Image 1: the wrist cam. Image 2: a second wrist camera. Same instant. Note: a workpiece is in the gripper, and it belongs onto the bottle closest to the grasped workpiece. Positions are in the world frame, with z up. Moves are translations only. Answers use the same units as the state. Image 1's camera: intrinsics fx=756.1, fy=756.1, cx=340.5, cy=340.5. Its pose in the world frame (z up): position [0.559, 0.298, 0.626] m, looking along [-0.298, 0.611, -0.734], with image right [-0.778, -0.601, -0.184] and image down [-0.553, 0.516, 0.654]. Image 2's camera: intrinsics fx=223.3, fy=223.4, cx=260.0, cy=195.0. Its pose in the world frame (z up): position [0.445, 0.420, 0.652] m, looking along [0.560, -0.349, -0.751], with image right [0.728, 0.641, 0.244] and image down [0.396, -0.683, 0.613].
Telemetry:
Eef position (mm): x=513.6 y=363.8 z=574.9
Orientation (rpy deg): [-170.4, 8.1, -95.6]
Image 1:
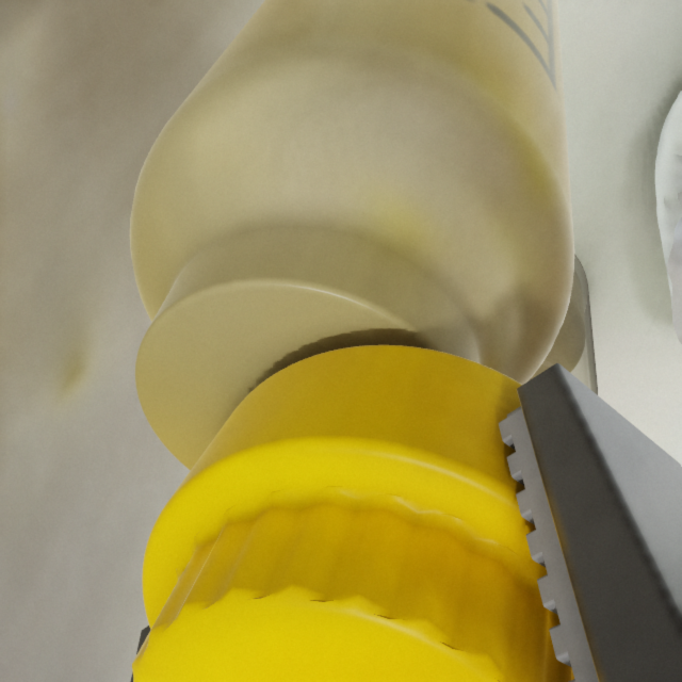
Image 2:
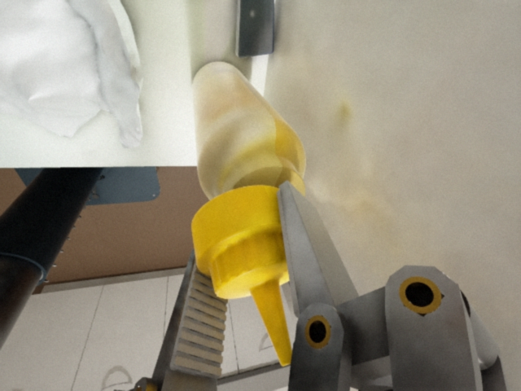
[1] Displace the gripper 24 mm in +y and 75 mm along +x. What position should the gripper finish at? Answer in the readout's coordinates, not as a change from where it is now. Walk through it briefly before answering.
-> Now at x=513.6 y=363.8 z=574.9
Move by x=75.0 y=24.0 z=0.0
x: 513.6 + 75.0 = 588.6
y: 363.8 + 24.0 = 387.8
z: 574.9 + 0.0 = 574.9
=> x=588.6 y=387.8 z=574.9
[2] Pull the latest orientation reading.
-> [-170.4, 8.1, -95.6]
